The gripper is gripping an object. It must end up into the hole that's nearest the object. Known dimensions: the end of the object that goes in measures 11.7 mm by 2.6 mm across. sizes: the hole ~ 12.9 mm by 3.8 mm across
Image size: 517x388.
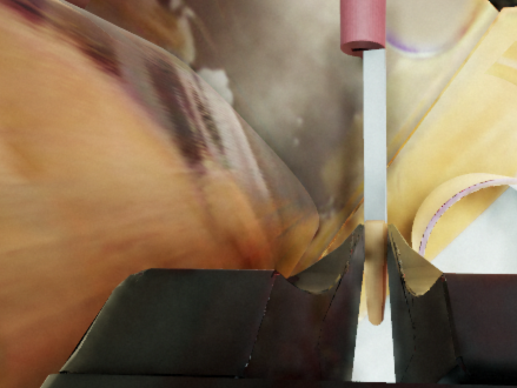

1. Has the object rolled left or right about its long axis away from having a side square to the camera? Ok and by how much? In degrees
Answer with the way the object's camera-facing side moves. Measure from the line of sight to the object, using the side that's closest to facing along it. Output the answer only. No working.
left, 10 degrees
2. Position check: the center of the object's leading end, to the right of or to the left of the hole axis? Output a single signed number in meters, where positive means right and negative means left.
0.0062
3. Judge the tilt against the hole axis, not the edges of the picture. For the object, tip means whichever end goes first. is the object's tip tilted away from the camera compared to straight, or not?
yes
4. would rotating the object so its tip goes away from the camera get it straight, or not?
no
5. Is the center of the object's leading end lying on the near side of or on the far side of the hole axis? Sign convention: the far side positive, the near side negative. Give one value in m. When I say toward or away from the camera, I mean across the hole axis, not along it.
-0.0050
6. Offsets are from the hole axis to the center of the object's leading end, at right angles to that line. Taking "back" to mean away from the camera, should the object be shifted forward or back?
back
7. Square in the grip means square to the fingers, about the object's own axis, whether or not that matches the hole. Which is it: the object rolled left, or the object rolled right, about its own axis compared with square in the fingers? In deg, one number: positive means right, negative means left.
-8
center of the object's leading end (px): [374, 50]
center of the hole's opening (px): [362, 49]
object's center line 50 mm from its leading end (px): [374, 145]
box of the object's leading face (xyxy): [363, 48, 385, 53]
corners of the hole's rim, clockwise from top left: [350, 48], [374, 47], [375, 50], [352, 51]
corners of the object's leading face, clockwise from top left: [363, 50], [385, 48], [385, 50], [364, 53]
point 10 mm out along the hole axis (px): [362, 68]
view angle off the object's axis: 61 degrees
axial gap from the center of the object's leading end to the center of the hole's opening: 0.0022 m
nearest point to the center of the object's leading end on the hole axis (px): [362, 53]
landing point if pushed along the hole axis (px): [374, 46]
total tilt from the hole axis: 10 degrees
